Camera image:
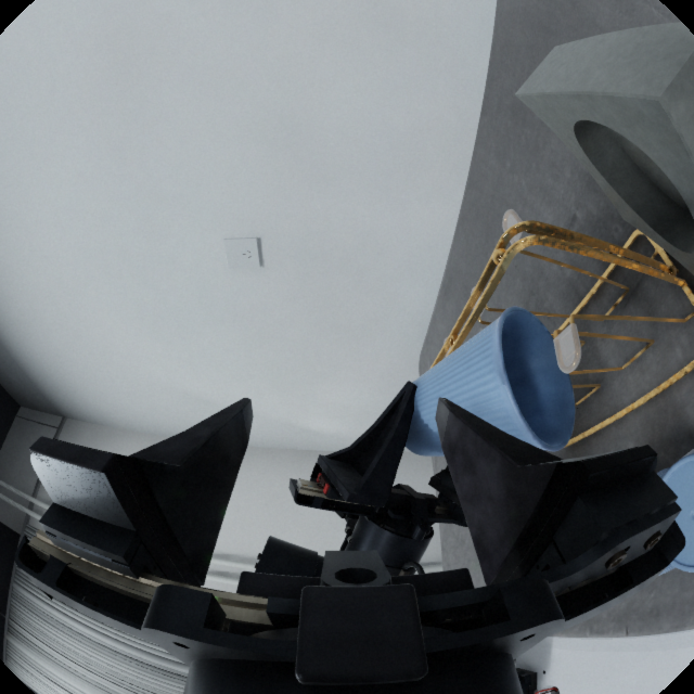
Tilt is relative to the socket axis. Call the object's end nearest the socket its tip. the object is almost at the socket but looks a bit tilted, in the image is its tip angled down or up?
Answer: its tip is angled down.
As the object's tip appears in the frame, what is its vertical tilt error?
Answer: Tip tilted down
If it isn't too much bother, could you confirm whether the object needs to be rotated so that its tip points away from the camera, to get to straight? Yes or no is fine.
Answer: Yes
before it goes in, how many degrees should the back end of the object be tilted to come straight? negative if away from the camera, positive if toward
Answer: +11°
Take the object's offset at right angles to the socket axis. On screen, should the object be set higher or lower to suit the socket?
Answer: higher
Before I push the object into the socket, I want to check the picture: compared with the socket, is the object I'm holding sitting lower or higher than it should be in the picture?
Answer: lower
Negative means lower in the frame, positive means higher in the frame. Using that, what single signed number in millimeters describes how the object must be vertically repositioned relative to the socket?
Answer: +38 mm
